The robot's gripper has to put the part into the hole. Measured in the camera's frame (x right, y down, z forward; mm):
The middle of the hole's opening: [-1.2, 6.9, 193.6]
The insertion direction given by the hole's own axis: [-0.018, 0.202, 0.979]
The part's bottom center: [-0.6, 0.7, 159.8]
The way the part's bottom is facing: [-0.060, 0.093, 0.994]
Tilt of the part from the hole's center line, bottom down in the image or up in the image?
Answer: up
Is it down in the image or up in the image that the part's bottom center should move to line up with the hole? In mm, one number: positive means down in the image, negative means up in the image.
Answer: -0.7
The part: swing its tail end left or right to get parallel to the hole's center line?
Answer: left
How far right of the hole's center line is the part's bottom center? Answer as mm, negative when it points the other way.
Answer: 0.0
